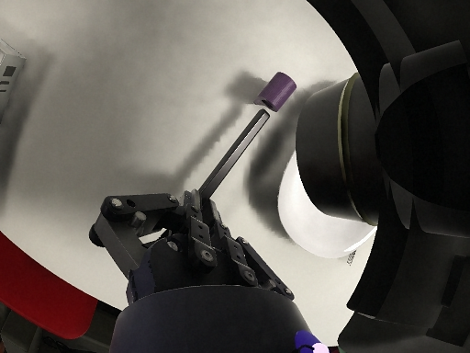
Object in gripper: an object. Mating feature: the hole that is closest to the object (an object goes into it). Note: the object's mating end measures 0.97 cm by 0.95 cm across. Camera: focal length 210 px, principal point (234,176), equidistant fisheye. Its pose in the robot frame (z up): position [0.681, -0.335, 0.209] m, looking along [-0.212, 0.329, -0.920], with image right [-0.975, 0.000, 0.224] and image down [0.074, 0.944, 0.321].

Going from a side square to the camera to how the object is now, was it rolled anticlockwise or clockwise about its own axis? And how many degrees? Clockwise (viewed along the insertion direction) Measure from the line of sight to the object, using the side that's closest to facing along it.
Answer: Hard to tell from this view: probably between 54 deg clockwise and 10 deg clockwise. I'd look again from closer, or from another side.
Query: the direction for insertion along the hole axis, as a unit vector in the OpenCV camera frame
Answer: [0.62, -0.78, -0.12]
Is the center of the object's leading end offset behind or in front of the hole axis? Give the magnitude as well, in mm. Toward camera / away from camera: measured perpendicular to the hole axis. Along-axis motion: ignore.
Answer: Unclear from this view: somewhere between 3.0 mm behind and 18.0 mm behind. I'd look again from closer, or from another side.
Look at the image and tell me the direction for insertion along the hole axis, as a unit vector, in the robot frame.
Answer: [-0.64, -0.77, 0.00]
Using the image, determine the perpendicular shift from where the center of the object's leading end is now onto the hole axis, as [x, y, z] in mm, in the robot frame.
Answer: [4.4, -3.6, 6.4]
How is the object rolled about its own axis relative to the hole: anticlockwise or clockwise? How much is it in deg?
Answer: Unclear from this view: probably between 23 deg clockwise and 20 deg anticlockwise. A closer look or another angle would help.
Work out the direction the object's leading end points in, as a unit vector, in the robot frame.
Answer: [-0.64, -0.77, -0.06]
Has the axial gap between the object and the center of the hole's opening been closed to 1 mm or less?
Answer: no
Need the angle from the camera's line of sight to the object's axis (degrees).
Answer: 74
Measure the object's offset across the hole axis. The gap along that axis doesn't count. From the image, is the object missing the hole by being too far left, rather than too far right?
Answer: No
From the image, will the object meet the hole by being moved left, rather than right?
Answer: Yes
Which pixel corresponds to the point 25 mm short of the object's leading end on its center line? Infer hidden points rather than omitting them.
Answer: (249,132)
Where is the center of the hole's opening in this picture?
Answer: (267,103)
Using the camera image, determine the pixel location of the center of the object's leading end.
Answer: (266,111)
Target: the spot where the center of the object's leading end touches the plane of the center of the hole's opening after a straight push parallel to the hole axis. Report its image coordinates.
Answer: (269,108)
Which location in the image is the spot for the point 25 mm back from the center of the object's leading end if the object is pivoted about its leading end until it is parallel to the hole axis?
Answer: (249,132)
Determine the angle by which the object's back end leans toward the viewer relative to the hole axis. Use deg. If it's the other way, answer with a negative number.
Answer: 3
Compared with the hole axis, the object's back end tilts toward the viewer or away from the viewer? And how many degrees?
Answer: 3 deg toward
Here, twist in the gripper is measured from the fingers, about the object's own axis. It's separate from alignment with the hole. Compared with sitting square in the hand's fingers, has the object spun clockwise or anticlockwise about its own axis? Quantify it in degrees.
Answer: Unclear from this view: probably between 27 deg clockwise and 16 deg anticlockwise. I'd look again from closer, or from another side.
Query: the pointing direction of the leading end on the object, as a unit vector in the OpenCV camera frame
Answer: [0.61, -0.79, -0.06]
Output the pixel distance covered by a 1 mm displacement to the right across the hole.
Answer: 1.2
